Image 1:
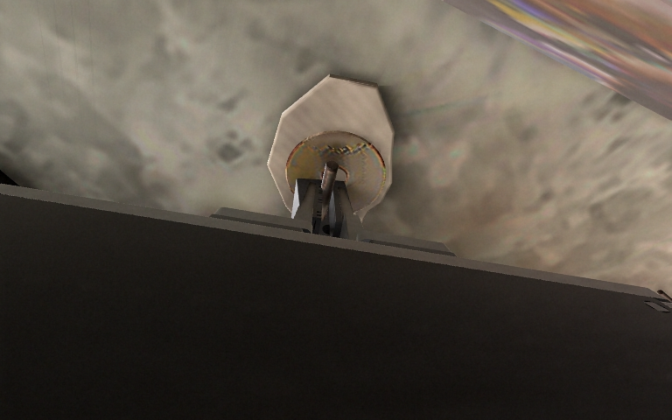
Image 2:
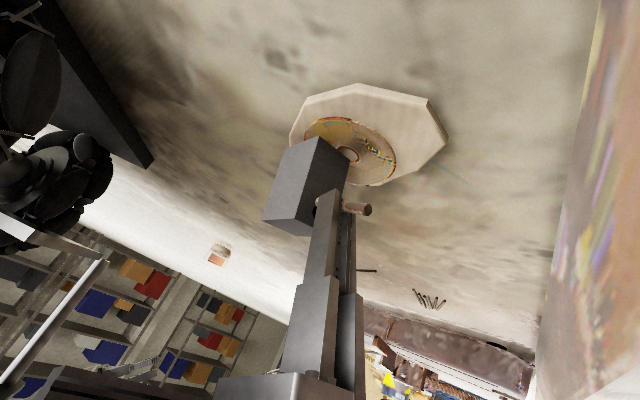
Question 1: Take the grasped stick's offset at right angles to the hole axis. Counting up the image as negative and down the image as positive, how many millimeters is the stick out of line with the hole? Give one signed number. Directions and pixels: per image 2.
-7 mm
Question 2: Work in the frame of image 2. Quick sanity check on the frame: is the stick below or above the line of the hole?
Above
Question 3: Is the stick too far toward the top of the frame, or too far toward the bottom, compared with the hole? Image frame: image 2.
Too far toward the top
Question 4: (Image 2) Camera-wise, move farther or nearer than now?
Farther
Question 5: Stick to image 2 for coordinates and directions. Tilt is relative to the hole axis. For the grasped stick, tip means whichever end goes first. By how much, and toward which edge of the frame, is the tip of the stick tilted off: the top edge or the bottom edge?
9° toward the top edge
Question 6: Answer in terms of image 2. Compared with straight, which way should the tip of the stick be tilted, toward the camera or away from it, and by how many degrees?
Toward the camera, 7°
